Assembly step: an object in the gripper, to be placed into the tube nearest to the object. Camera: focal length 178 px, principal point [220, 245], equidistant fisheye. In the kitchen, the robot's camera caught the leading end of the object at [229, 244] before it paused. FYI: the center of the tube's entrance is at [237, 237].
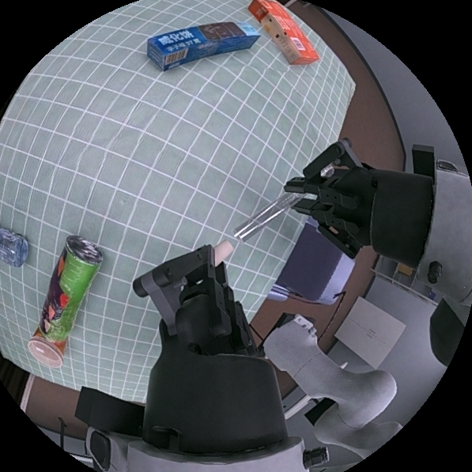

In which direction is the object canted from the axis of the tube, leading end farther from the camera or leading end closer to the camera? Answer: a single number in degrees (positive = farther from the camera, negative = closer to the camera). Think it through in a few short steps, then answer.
If it were straight, the object would be seen about 79° from end-on
It's seen about 82° from end-on
Its rear end leans 82 - 79 = 3° farther from the camera, so its leading end points closer to the camera
Answer: -3
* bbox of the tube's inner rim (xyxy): [232, 230, 242, 243]
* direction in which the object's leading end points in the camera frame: [0.78, -0.62, 0.10]
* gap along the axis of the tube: 11.7 mm
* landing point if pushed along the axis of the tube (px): [238, 238]
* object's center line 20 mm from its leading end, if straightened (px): [215, 255]
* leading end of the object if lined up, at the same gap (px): [228, 243]
